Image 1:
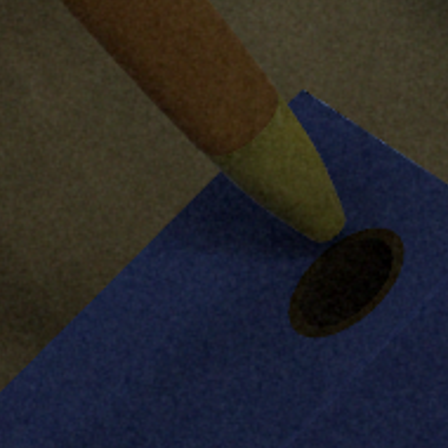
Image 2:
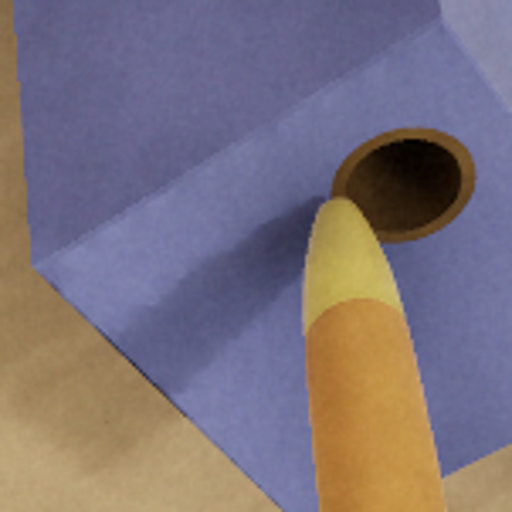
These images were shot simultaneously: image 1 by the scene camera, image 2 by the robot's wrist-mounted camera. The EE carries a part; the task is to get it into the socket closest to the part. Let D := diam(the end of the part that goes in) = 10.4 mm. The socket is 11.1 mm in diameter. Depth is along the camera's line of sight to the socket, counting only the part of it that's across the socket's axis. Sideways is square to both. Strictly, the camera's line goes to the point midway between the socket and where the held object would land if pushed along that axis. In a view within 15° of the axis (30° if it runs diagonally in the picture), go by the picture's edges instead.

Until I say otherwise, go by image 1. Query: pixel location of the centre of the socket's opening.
(346, 282)
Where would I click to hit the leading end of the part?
(330, 228)
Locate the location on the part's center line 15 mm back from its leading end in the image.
(245, 128)
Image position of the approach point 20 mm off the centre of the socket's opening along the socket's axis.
(225, 151)
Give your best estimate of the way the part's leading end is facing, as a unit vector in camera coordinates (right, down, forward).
[0.49, 0.67, 0.57]
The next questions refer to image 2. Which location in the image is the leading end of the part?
(337, 213)
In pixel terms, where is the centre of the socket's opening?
(403, 186)
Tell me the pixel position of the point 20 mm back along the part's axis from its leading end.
(360, 368)
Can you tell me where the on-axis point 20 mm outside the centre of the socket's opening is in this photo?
(430, 345)
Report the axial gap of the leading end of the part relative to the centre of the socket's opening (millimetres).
2.1
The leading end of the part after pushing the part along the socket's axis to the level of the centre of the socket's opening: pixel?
(334, 197)
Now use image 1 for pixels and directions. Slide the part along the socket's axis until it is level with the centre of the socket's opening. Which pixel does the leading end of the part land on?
(342, 241)
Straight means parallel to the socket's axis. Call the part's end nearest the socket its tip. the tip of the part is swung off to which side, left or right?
left
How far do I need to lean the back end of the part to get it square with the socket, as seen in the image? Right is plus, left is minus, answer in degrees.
-1.9°
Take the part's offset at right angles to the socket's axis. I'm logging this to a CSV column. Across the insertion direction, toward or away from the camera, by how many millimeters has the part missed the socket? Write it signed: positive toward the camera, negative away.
-6.0
